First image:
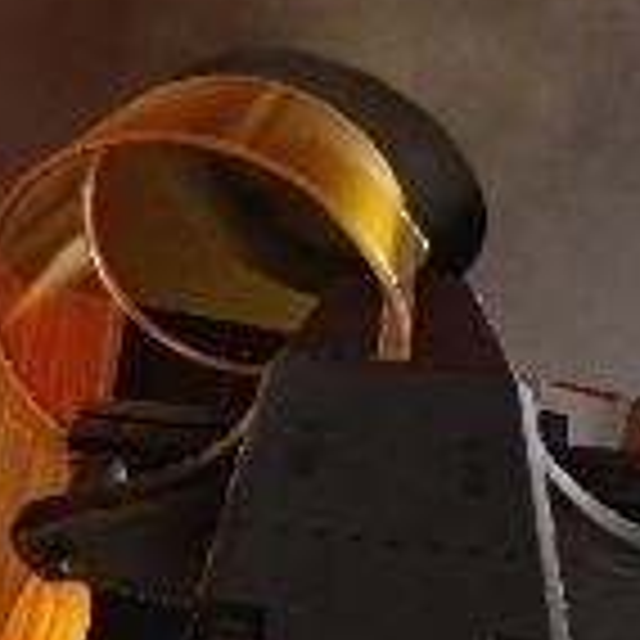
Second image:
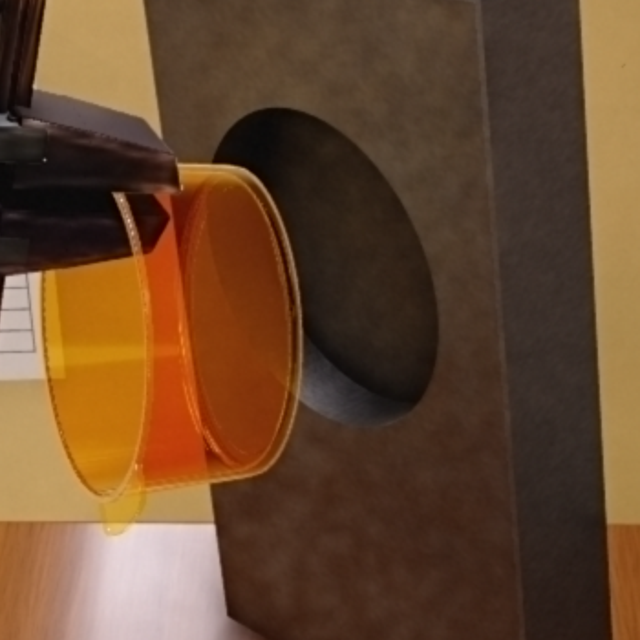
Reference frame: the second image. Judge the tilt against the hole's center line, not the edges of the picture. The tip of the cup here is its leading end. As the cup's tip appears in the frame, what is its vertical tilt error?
Tip tilted down

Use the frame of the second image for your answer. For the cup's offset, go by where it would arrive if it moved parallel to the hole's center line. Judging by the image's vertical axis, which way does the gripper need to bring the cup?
Up

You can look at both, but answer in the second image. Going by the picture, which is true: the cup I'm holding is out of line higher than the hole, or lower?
lower

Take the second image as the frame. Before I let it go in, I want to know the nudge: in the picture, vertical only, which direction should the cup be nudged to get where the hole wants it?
Up

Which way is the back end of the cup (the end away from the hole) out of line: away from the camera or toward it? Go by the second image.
Away from the camera

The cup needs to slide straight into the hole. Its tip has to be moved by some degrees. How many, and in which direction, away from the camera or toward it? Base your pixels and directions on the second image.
10 degrees, away from the camera.

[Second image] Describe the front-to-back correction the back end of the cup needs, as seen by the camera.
Leaning toward the camera

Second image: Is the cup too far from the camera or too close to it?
Too far from the camera, by 8.9 mm.
